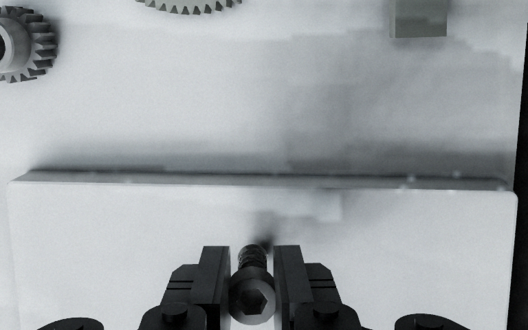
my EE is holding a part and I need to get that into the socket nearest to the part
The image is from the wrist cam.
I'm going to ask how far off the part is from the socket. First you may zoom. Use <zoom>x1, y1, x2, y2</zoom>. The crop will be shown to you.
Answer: <zoom>180, 220, 290, 330</zoom>
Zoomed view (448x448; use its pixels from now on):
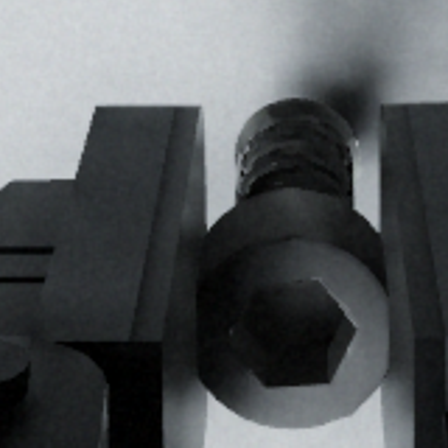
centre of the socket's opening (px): (297, 158)
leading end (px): (295, 166)
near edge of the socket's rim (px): (316, 103)
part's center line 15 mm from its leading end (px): (293, 248)
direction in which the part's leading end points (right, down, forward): [-0.01, -0.21, 0.98]
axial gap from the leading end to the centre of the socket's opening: 2.5 mm
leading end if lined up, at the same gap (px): (293, 171)

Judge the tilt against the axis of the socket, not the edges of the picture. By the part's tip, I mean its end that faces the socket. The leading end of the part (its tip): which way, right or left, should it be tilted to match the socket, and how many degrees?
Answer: Right, 6°

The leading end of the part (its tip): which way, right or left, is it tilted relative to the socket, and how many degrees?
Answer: Left, 6°

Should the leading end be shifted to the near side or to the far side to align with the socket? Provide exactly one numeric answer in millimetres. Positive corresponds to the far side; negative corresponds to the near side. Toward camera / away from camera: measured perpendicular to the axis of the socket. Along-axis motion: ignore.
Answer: 0.5

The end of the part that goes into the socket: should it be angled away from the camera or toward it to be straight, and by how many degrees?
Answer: Toward the camera, 3°
